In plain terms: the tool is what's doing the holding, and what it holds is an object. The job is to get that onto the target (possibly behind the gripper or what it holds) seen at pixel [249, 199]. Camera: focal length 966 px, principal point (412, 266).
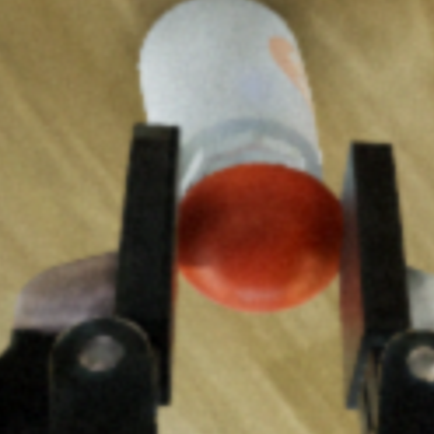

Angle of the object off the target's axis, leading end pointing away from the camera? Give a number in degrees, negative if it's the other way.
0

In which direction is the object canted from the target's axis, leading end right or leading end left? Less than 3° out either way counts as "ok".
right

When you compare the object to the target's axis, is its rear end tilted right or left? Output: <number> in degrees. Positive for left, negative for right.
+7

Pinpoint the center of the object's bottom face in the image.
(261, 231)

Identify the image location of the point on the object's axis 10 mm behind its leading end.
(261, 271)

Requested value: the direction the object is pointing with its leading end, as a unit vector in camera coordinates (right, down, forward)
[-0.13, -0.66, 0.74]

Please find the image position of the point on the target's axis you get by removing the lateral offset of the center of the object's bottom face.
(258, 239)

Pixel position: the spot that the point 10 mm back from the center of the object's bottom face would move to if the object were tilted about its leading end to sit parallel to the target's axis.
(269, 269)

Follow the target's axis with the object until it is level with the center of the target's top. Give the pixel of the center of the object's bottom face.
(252, 191)
